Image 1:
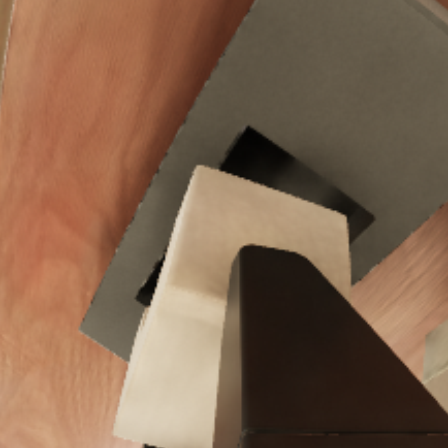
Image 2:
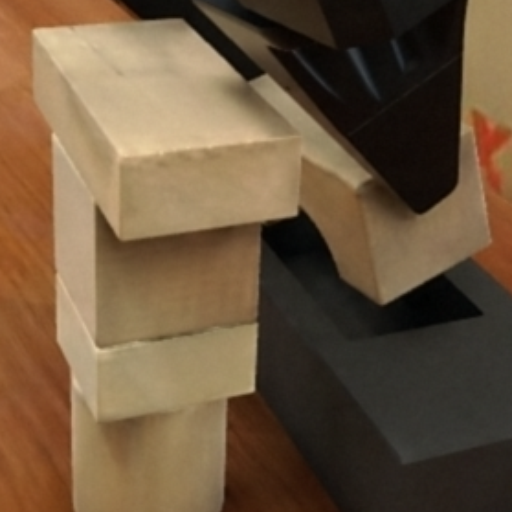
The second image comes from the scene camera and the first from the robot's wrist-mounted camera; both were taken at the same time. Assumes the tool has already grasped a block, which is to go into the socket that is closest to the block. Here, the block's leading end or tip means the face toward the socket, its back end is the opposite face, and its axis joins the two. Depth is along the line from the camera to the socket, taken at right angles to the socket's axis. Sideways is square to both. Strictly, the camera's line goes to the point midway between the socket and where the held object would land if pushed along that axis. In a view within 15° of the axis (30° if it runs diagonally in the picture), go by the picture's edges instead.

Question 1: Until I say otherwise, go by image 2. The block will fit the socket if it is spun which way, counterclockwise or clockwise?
clockwise
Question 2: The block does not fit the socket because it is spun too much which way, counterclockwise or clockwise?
counterclockwise
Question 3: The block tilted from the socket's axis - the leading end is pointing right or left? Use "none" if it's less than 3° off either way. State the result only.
Right
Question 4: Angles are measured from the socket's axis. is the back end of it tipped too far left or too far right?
left
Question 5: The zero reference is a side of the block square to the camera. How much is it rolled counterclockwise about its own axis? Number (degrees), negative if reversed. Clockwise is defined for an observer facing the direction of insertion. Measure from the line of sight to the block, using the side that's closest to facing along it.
28
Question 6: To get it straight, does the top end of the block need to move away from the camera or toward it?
Away
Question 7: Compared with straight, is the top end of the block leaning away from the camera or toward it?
Toward
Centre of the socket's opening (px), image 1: (236, 264)
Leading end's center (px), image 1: (223, 286)
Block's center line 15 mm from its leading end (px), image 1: (214, 342)
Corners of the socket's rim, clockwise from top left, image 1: (244, 122), (377, 218), (229, 361), (133, 298)
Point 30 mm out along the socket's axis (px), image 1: (187, 356)
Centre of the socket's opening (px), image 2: (352, 257)
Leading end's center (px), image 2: (356, 224)
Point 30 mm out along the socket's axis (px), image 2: (362, 136)
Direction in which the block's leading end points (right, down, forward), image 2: [0.18, 0.89, 0.43]
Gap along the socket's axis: 8.4 mm
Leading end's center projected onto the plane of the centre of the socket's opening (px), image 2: (353, 257)
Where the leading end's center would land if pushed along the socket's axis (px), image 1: (234, 263)
